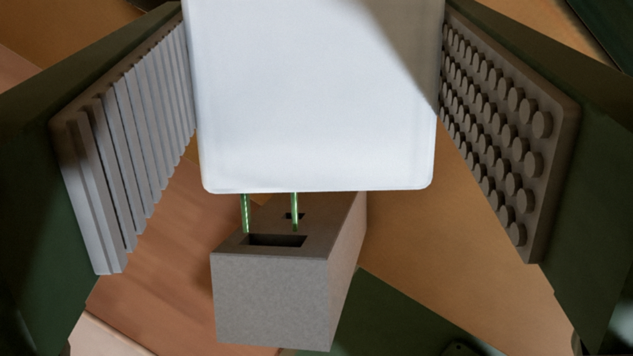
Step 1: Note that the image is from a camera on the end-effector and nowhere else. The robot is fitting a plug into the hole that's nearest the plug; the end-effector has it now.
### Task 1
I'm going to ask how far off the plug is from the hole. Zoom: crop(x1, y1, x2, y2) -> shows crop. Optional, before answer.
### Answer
crop(140, 40, 420, 320)
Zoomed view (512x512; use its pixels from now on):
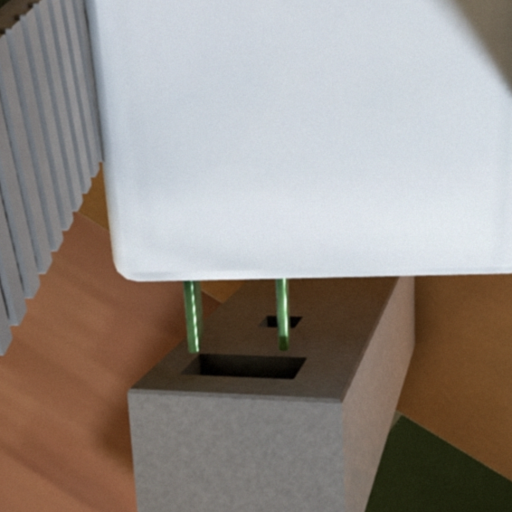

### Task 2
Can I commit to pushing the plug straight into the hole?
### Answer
Not yet. Tilt the plug's tail end 8° farther from the camera, pivoting on its leading end. Roll it 12° clockwise, as seen from its tail end. Shift the plug 2 mm farther from the camera. Then push it straight in.

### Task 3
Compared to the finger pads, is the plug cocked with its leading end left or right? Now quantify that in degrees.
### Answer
0°

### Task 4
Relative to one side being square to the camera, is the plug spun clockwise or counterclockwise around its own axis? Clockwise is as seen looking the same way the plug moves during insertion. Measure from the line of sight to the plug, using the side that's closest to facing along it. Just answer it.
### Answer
clockwise

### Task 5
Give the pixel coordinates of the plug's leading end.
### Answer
(240, 342)

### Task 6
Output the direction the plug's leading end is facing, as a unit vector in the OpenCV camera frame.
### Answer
[0.02, 0.93, 0.36]

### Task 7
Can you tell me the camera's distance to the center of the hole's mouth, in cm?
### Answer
13.3 cm

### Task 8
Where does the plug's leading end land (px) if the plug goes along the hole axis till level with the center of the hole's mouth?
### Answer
(242, 370)
